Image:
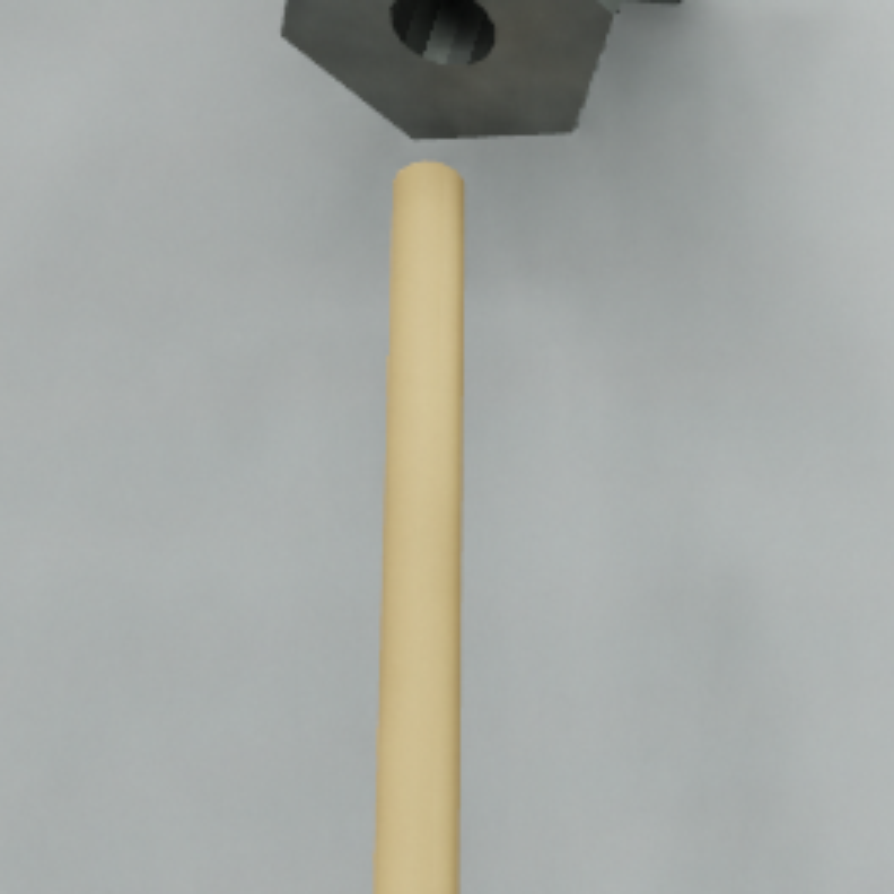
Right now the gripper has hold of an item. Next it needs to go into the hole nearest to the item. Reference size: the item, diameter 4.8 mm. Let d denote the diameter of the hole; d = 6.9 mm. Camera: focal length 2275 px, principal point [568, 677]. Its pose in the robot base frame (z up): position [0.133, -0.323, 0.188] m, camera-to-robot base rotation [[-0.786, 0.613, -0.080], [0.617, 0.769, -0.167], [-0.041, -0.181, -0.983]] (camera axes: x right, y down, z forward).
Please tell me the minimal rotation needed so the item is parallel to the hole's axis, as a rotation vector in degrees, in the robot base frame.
[3, 3, -13]
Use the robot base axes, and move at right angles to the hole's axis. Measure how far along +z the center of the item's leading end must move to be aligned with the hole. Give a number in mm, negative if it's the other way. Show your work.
Move right ≈ -2.2 mm, along [-0.56, 0.80, -0.22]
Move farther from the camera ≈ -8.6 mm, along [0.38, 0.01, -0.92]
z: -2.2 × -0.22 + -8.6 × -0.92 = 8.4 mm
Final answer: +8.4
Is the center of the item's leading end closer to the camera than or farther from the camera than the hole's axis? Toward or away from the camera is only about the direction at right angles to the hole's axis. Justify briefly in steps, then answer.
Leading end at [429, 182], hole at [442, 26]
Gap along the axis ≈ 5.1 mm
Pushed straight in, it lands at [447, 123]
Its miss has a component of 89.7 px farther from the camera
Scale that way ≈ 10.42 px/mm
Offset = 89.7 / 10.42 = 8.6 mm
Final answer: farther
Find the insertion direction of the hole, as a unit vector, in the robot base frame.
[-0.73, -0.61, -0.31]
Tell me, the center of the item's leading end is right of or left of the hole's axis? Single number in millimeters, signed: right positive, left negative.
+2.2
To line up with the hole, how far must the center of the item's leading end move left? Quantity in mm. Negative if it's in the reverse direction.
+2.2
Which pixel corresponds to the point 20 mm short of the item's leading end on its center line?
[424, 437]
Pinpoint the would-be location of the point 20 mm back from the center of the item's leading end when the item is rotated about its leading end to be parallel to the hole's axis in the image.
[349, 430]
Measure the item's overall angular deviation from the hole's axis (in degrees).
13
